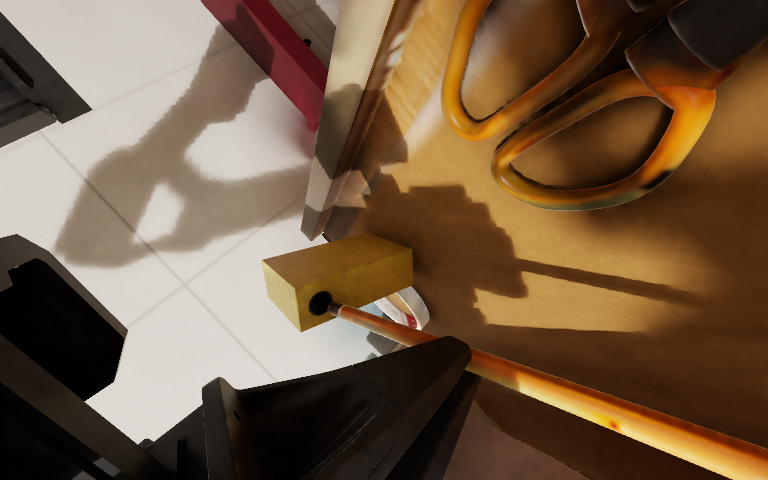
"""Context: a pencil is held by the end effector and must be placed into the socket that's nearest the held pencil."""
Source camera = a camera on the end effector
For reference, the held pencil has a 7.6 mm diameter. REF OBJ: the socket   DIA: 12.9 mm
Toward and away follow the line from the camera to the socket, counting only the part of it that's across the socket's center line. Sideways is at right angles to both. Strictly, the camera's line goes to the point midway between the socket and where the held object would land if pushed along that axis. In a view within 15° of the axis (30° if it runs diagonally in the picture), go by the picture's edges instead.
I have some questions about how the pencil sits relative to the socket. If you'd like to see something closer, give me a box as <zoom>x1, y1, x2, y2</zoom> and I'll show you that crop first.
<zoom>270, 260, 370, 360</zoom>
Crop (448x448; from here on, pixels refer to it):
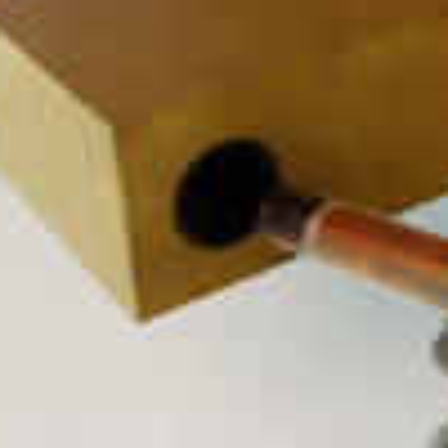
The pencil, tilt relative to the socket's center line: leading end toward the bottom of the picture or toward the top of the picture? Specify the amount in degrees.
10° down
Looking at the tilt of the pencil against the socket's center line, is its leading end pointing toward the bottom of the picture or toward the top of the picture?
down
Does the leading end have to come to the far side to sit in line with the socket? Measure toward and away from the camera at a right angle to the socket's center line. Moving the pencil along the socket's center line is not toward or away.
no
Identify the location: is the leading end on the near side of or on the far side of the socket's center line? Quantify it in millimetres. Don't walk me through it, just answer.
6 mm to the far side
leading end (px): (276, 211)
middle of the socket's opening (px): (228, 194)
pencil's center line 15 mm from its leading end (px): (345, 237)
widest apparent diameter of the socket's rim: 109 px
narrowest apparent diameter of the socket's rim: 82 px
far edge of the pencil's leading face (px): (296, 226)
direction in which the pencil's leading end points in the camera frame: [-0.66, -0.04, 0.75]
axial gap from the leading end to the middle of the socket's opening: 3 mm
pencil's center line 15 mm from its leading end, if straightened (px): (340, 262)
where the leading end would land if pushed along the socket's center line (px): (265, 203)
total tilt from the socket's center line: 11°
